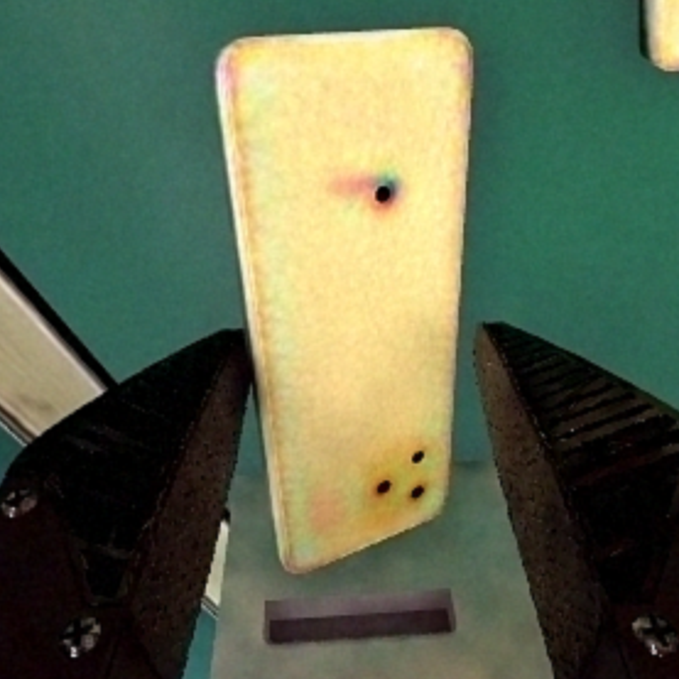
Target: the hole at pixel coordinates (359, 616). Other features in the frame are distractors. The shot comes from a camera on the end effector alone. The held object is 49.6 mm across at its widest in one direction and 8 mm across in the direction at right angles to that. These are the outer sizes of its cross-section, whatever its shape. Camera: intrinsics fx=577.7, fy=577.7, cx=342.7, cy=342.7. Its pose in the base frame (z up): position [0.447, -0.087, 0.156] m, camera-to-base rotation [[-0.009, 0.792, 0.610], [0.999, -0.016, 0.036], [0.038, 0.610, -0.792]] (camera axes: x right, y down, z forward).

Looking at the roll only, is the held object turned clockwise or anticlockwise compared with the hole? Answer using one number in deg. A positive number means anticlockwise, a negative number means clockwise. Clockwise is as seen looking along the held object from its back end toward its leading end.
24

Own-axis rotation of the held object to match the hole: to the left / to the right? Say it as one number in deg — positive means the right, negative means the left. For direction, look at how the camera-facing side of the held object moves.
-24

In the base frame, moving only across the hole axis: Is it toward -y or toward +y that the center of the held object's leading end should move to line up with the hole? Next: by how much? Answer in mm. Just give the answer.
-y, 2.9 mm

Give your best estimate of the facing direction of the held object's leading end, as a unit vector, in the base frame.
[0.99, 0.05, 0.16]

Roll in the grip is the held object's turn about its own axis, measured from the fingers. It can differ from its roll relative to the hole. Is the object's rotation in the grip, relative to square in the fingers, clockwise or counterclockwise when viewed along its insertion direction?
Counterclockwise

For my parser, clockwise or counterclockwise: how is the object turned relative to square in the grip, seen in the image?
counterclockwise

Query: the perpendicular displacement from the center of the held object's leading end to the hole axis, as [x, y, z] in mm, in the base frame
[0.1, -2.9, 9.8]

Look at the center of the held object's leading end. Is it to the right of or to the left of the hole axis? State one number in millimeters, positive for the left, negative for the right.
-2.5

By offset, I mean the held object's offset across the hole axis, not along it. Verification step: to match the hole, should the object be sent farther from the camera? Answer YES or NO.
NO

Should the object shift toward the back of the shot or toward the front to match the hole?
Toward the front

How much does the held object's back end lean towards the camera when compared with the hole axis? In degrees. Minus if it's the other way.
-9

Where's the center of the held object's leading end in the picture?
(366, 537)

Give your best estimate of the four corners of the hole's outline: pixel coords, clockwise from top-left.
(265, 600), (449, 588), (458, 632), (262, 645)

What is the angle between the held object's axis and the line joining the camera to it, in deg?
43 degrees

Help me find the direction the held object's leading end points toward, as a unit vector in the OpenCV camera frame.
[0.04, 0.88, 0.48]

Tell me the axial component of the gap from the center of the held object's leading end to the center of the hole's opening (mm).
23.6 mm

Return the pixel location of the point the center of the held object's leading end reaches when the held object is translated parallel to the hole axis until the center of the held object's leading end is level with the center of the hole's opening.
(366, 583)

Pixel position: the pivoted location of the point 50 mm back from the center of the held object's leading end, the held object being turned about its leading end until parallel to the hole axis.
(363, 404)

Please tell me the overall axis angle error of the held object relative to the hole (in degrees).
9 degrees
